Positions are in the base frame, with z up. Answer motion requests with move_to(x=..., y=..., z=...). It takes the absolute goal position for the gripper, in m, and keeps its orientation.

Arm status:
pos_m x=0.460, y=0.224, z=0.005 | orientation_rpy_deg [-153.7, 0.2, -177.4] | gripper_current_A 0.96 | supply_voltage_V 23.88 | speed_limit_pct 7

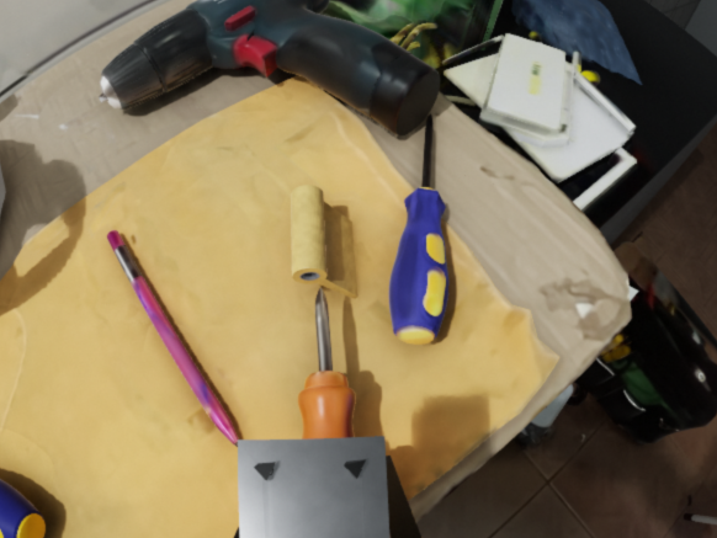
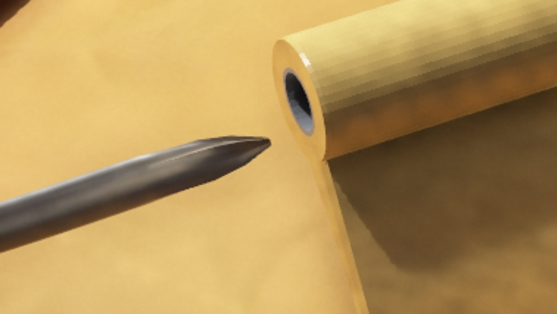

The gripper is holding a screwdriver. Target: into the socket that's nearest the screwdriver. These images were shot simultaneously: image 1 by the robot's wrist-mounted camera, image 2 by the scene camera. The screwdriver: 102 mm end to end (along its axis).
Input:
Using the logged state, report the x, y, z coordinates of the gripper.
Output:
x=0.460, y=0.224, z=0.005
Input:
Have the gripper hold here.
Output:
move_to(x=0.460, y=0.224, z=0.005)
